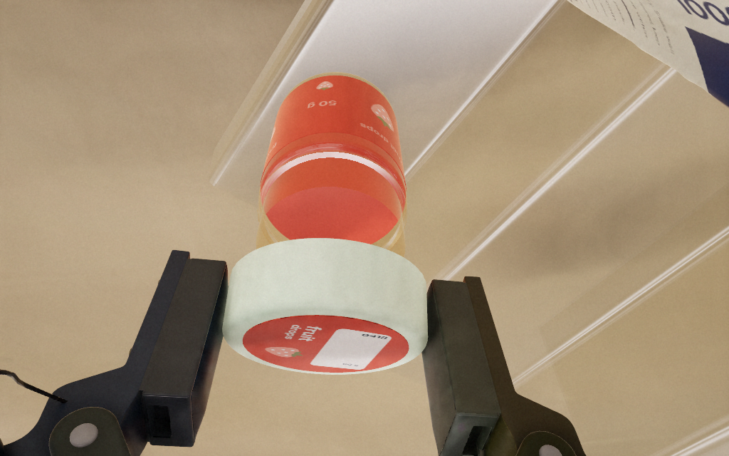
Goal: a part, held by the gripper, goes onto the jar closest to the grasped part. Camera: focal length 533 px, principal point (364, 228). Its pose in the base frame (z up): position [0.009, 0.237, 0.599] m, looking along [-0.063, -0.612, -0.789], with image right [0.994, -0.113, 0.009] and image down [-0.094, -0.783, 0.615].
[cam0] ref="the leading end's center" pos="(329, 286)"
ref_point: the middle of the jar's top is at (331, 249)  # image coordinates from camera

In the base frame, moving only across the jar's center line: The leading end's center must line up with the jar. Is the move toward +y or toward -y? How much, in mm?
2 mm -y
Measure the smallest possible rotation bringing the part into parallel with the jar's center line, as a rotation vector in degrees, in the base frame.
[-20, 4, 0]
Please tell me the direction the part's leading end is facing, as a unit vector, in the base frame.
[0.07, 0.34, -0.94]
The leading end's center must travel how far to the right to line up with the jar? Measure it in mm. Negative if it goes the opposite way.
0
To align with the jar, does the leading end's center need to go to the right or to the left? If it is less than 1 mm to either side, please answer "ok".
ok
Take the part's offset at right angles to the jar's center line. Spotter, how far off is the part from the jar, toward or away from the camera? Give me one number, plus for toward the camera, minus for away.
+2 mm
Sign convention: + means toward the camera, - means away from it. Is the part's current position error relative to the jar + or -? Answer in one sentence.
The error is +.
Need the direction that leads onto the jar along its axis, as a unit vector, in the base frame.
[0.00, 0.00, -1.00]
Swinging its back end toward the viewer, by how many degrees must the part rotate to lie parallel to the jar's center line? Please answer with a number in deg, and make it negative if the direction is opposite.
20.3
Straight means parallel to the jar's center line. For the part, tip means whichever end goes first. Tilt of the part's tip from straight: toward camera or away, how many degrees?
Toward, 20.3°
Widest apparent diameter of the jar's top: 149 px
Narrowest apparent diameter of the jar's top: 114 px
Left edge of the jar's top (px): (255, 244)
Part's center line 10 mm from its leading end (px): (327, 319)
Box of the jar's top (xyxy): [256, 186, 405, 301]
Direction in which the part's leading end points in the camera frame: [0.02, -0.85, 0.53]
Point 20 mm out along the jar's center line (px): (328, 294)
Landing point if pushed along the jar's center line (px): (331, 243)
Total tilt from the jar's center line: 20.3 degrees
